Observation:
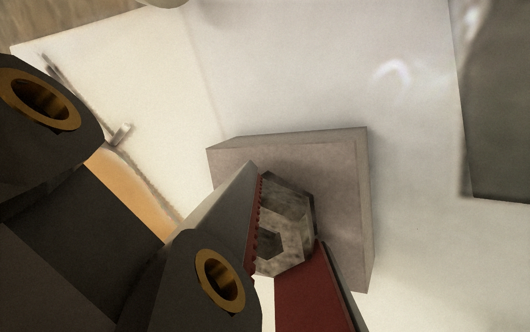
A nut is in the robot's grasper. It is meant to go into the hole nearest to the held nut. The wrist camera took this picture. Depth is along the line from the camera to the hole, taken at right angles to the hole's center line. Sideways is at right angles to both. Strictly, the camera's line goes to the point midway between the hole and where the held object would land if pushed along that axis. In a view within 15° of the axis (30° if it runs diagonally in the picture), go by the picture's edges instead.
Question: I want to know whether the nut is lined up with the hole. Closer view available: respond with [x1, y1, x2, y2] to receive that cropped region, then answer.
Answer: [180, 80, 370, 270]
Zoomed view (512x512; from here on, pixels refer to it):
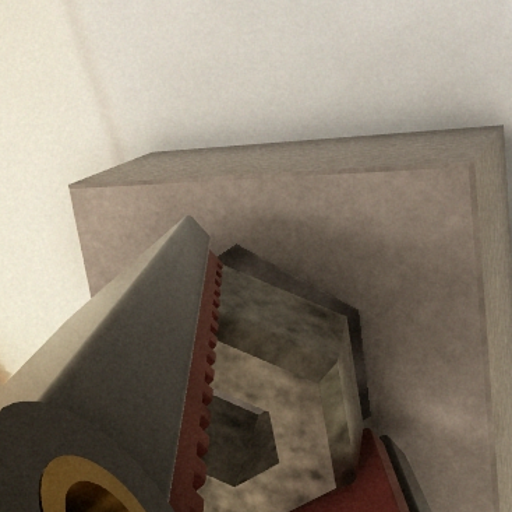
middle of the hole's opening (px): (255, 368)
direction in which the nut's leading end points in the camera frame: [0.23, -0.39, 0.89]
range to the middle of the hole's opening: 12.3 cm
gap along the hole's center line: 7.9 mm
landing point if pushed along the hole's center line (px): (271, 347)
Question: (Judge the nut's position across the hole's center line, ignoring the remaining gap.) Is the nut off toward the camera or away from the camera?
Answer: toward the camera
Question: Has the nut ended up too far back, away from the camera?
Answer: No
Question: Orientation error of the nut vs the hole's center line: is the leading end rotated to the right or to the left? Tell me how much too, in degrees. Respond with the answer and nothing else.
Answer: 13° left
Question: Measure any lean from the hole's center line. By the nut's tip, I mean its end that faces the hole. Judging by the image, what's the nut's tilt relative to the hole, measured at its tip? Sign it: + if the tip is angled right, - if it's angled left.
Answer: -13°
